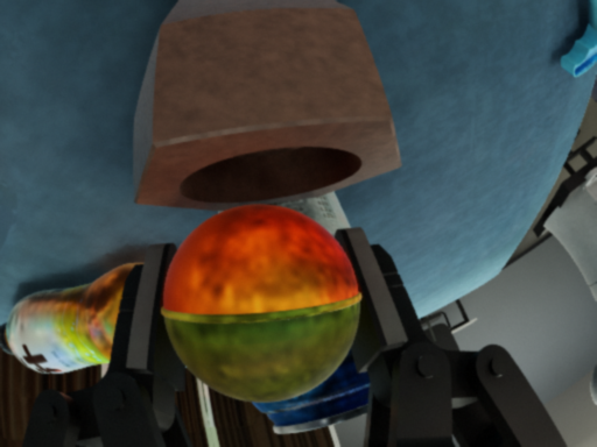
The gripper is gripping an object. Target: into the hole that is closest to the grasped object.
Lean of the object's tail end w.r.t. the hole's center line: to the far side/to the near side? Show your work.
If it were straight, the object would be seen about 80° from end-on
It's seen about 76° from end-on
Its tail end leans 80 - 76 = 4° to the near side, so its leading end points to the far side
Final answer: near side
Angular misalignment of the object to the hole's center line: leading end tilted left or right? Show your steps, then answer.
Leading end at (254,207)
30 mm back along its center line: (263,324)
If it were straight, that would be at (272,321)
The difference has a component of 9.5 px left
At about 3.9 px/mm, that's 9.5 / 3.9 = 2.4 mm
Its tail end leans asin(2.4 / 30) = 5° that way, so its leading end points right
Final answer: right
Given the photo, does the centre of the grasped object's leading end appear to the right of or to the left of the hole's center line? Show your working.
Leading end at (254,207), hole at (271,181)
Gap along the axis ≈ 5.2 mm
Pushed straight in, it lands at (251,188)
Its miss has a component of 20.3 px left
Scale that way ≈ 3.89 px/mm
Offset = 20.3 / 3.89 = 5.2 mm
Final answer: left
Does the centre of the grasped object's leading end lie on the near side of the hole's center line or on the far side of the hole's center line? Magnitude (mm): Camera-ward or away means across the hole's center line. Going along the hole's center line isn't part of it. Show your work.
Leading end at (254,207), hole at (271,181)
Gap along the axis ≈ 5.2 mm
Pushed straight in, it lands at (251,188)
Its miss has a component of 3.2 px to the far side
Scale that way ≈ 0.93 px/mm
Offset = 3.2 / 0.93 = 3.4 mm
Final answer: far side, 3.4 mm
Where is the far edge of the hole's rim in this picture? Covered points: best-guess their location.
(271,199)
